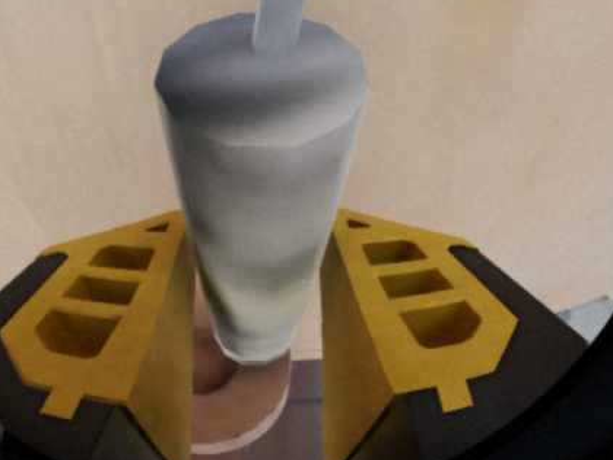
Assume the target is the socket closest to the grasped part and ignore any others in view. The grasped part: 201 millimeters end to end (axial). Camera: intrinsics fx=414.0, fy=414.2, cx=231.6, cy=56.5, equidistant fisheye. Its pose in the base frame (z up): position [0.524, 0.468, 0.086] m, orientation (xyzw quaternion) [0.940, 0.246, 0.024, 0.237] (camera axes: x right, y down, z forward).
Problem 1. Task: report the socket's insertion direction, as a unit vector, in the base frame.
[0.53, -0.85, 0.00]
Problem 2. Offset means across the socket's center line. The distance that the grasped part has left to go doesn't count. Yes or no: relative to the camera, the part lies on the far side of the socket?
Yes
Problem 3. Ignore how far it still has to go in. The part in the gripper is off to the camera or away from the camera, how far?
Away from the camera, 4.4 mm.
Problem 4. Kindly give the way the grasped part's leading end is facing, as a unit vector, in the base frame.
[0.48, -0.86, -0.17]
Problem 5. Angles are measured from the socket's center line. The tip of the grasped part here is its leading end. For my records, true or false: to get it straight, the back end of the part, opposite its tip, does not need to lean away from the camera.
False
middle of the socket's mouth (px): [197, 360]
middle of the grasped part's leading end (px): [255, 330]
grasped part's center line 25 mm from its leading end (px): [257, 308]
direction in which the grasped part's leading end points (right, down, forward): [0.02, 0.80, 0.60]
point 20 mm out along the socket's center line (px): [189, 338]
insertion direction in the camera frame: [0.07, 0.89, 0.45]
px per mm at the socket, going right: 2.9
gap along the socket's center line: 7.7 mm
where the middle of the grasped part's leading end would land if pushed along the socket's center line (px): [255, 338]
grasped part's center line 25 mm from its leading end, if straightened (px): [252, 295]
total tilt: 10°
